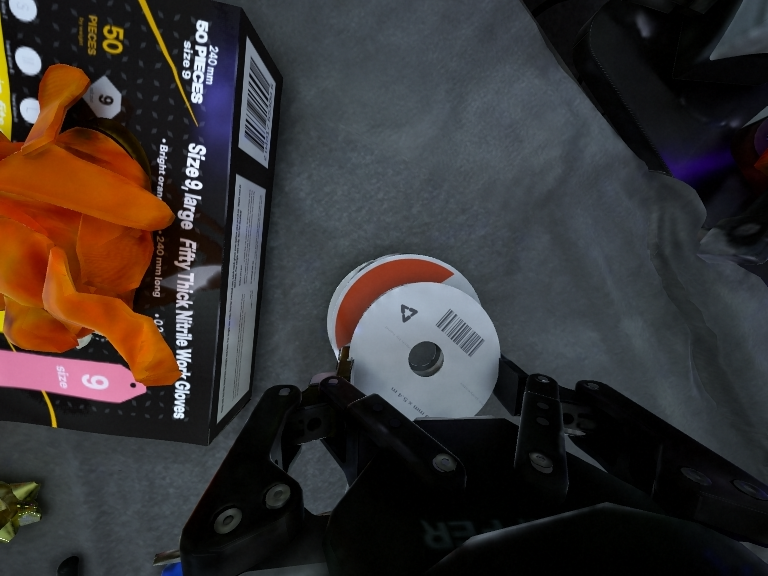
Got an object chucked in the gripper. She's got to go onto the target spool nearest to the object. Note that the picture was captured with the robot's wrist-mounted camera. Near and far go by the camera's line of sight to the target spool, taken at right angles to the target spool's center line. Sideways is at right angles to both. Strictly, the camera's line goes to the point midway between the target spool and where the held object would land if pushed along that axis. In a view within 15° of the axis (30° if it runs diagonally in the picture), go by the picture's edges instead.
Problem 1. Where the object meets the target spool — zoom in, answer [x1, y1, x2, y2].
[260, 220, 590, 550]
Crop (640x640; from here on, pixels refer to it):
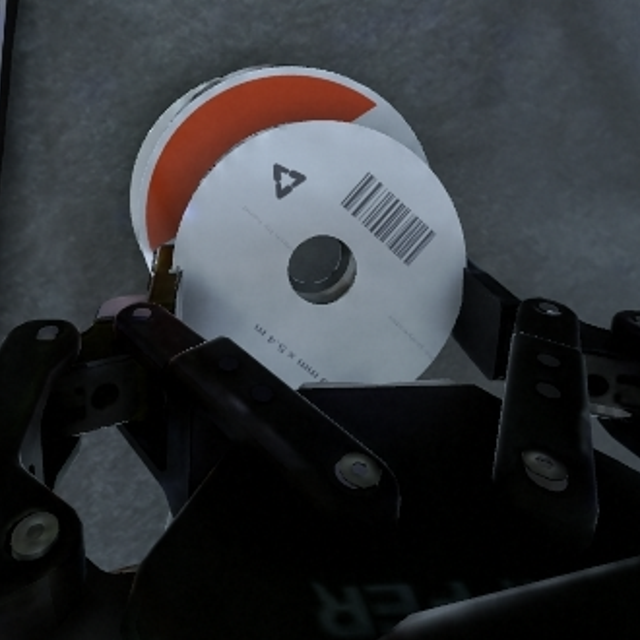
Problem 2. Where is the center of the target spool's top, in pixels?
[288, 217]
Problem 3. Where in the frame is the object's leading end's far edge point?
[362, 368]
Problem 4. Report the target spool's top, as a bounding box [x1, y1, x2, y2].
[137, 66, 435, 355]
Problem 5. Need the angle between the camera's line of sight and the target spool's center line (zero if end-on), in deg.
20°
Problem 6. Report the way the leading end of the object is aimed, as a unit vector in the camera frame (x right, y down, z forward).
[-0.07, -0.01, 1.00]
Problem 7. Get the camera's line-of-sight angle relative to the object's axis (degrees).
18°
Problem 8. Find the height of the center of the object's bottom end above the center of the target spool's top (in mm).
9 mm
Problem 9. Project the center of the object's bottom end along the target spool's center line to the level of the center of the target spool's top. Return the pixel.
[305, 241]
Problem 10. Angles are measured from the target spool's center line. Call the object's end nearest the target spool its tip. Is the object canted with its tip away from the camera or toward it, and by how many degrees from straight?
Tip away from the camera, 7°
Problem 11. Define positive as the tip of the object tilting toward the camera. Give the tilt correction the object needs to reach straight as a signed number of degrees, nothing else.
7
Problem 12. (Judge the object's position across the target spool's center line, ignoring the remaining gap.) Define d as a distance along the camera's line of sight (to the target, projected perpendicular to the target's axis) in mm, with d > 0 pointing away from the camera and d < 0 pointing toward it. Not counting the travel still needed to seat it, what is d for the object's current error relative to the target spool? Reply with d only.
10
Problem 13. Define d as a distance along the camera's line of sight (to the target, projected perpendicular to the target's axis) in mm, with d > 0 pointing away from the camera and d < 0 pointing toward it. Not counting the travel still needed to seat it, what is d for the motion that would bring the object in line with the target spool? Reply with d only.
-10
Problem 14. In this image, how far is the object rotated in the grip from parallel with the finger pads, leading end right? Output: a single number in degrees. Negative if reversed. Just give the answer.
0
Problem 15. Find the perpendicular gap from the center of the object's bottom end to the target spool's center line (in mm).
10 mm
